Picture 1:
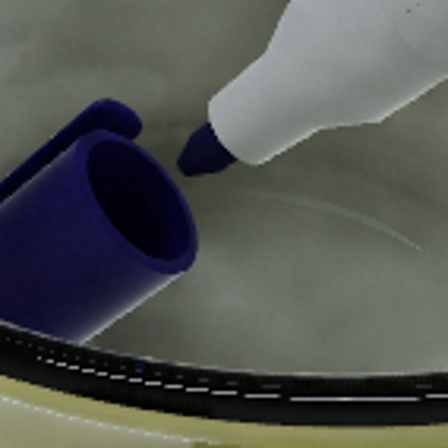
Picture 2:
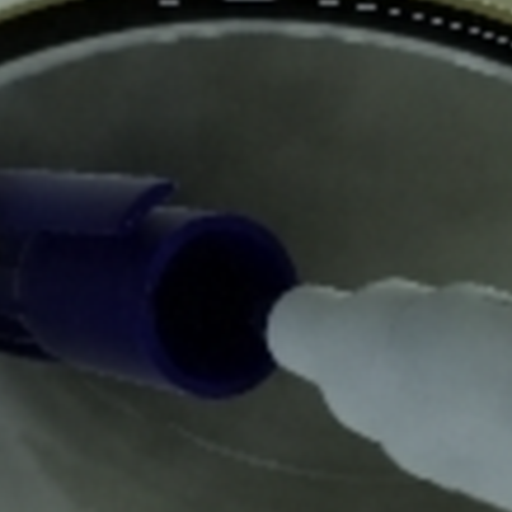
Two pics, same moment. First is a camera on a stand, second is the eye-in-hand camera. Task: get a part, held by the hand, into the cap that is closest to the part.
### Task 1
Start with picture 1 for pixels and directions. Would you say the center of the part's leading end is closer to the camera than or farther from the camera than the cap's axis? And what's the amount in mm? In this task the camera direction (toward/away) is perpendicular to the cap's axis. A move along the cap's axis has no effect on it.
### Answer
farther, 0.1 mm
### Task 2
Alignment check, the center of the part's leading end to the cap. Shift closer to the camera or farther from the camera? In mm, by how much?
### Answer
closer, 0.1 mm
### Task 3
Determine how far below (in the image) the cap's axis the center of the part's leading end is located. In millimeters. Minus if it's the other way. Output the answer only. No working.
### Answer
0.2
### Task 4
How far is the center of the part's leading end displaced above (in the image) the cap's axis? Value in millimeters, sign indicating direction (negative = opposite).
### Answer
-0.2
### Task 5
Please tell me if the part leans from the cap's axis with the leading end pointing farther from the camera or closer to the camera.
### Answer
farther
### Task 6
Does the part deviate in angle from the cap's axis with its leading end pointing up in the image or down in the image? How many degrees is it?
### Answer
up, 2 degrees
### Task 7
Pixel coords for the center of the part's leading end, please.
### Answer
(181, 169)
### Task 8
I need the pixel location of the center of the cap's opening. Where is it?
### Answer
(139, 199)
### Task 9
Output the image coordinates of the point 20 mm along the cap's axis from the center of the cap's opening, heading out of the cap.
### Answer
(297, 78)
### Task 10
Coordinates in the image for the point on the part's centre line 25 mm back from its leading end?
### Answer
(388, 22)
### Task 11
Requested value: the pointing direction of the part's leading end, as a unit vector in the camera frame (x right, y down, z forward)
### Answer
[-0.59, 0.53, 0.61]
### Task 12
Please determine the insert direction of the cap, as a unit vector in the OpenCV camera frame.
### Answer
[-0.63, 0.58, 0.52]
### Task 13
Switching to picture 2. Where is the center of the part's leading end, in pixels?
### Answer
(257, 310)
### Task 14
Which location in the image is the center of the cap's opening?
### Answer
(222, 306)
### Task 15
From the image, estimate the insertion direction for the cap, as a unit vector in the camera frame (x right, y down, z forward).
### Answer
[-0.51, -0.06, 0.86]
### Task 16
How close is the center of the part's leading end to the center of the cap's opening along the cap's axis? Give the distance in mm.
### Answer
5.4 mm
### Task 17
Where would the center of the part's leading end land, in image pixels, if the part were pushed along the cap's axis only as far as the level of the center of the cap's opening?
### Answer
(224, 305)
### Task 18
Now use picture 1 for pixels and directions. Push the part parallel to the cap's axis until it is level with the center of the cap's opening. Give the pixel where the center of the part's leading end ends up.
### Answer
(140, 200)
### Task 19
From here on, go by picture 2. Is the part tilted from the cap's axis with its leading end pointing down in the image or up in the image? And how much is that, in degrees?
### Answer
up, 6 degrees
